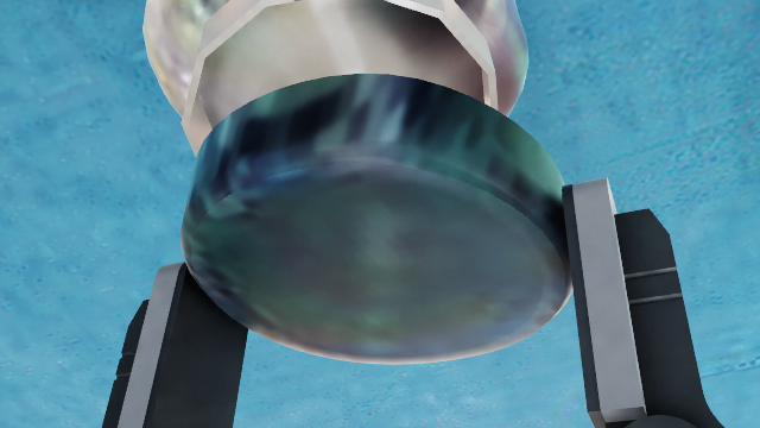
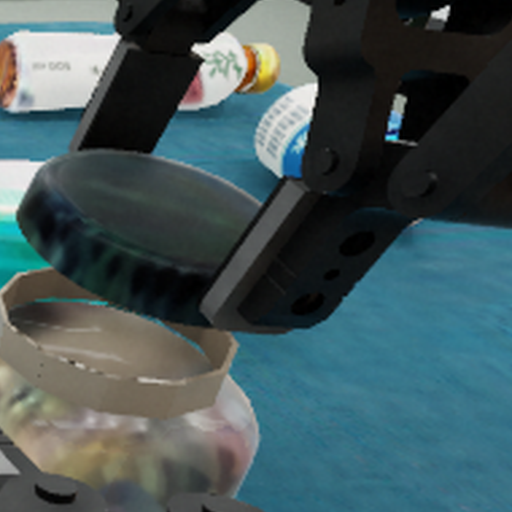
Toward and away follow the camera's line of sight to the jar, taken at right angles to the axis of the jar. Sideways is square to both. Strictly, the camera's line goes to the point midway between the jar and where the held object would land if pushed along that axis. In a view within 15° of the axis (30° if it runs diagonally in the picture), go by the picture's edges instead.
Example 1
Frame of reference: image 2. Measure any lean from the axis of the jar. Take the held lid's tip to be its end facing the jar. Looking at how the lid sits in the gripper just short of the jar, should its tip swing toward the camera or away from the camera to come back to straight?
Its tip should swing 2.5° toward the camera.

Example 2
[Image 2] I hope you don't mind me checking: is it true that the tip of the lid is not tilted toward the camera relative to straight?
Yes

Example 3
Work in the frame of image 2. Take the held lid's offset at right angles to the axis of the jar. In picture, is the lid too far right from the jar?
Yes

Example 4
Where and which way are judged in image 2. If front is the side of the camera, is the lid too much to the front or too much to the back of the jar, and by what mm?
Too much to the back, 7.1 mm.

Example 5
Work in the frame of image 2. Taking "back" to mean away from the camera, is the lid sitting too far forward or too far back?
too far back

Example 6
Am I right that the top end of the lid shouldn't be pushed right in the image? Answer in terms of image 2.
Yes

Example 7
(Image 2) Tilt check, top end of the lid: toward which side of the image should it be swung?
Left

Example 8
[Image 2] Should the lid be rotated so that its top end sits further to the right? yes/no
no
